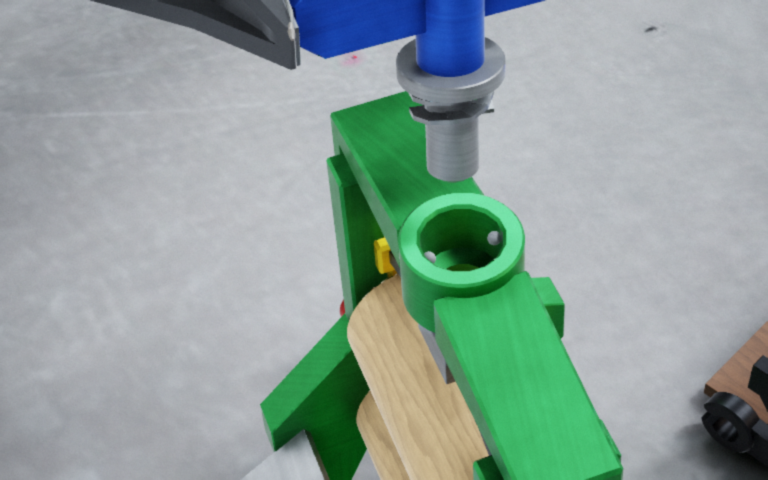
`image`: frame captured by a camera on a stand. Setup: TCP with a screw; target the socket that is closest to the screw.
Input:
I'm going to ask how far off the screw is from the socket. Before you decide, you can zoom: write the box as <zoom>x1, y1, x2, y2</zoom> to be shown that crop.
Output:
<zoom>190, 0, 590, 400</zoom>
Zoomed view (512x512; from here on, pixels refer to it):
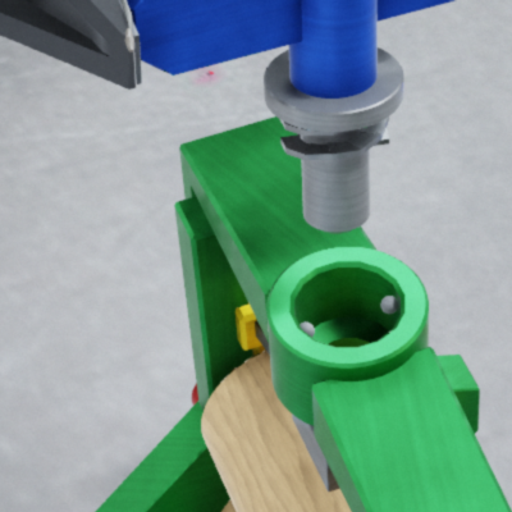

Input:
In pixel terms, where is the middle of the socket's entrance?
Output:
(347, 303)

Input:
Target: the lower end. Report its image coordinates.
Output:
(336, 219)

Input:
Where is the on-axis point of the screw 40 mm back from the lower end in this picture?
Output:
(332, 26)

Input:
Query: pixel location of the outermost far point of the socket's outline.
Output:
(346, 263)

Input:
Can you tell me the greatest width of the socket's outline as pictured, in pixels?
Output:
109 px

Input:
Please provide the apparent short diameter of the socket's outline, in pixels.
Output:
81 px

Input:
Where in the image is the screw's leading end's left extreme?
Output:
(303, 220)

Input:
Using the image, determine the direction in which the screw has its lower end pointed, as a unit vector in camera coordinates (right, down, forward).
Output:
[0.04, 0.79, 0.62]

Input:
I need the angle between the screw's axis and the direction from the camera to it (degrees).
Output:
54 degrees

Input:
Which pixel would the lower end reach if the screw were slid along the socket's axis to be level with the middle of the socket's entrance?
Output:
(339, 285)

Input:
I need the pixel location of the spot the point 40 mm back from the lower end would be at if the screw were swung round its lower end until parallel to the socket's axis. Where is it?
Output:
(329, 52)

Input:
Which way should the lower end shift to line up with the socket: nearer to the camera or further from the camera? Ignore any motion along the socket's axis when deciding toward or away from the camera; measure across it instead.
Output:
Nearer

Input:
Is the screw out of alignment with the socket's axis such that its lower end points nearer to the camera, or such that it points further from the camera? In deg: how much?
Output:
Nearer, 11 degrees

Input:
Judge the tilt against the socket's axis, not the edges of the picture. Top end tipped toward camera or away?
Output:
away
